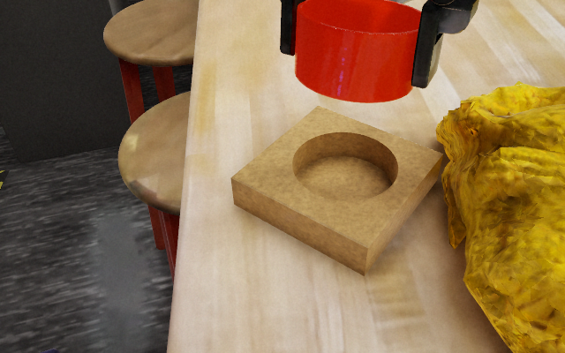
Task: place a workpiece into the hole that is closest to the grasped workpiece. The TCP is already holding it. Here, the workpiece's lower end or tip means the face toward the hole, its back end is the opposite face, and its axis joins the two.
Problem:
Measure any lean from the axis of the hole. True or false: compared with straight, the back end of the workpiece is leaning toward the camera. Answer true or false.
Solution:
false

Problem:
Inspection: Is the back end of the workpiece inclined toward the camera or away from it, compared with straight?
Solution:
The back end is inclined 9.0° away from the camera.

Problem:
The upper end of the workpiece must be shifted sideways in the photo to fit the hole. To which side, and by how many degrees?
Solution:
Left, 4.0°

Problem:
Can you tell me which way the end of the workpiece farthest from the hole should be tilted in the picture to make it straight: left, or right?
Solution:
Left

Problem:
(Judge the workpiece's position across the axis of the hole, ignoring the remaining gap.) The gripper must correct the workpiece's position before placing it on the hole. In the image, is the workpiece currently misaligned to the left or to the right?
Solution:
To the right

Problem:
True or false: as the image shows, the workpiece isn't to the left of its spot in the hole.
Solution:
True

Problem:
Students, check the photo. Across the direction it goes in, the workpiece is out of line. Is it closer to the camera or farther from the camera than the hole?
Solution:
Closer

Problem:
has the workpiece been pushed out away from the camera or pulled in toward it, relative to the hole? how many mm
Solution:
pulled in toward the camera, 3.9 mm

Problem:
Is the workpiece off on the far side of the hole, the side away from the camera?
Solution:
No
